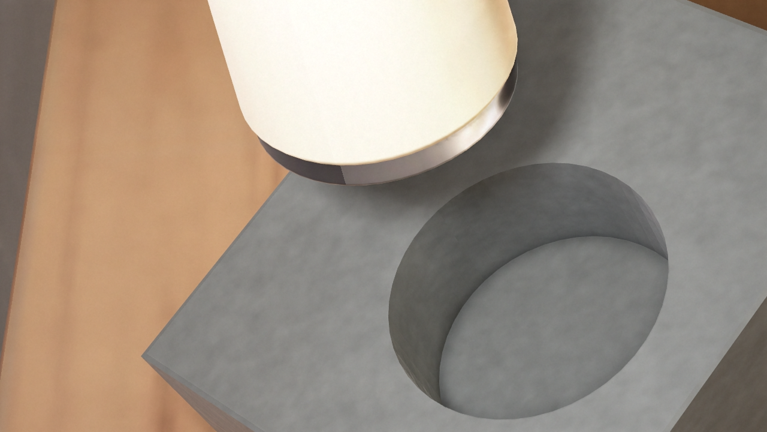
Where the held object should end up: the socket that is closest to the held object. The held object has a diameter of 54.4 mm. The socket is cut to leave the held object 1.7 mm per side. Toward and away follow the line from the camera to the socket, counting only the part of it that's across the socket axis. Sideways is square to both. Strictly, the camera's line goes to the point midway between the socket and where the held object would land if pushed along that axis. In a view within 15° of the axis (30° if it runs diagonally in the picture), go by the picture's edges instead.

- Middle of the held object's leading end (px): (384, 88)
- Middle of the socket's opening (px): (524, 286)
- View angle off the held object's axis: 50 degrees
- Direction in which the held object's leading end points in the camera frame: [0.22, 0.69, 0.69]
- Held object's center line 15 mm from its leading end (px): (366, 29)
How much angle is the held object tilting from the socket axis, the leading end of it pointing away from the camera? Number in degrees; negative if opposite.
-6
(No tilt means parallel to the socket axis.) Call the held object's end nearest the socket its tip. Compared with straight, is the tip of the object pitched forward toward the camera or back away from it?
The tip is pitched forward toward the camera.
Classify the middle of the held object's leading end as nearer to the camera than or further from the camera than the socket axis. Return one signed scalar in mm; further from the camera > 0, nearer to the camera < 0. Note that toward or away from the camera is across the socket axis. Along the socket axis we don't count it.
30.9
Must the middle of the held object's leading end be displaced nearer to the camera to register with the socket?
Yes
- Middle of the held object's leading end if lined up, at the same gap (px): (460, 186)
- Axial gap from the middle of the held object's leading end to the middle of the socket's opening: 36.7 mm
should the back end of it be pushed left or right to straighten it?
left
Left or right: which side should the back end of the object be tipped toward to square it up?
Left
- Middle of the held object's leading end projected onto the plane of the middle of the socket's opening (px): (450, 190)
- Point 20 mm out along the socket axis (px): (491, 234)
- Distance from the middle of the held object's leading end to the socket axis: 31.0 mm
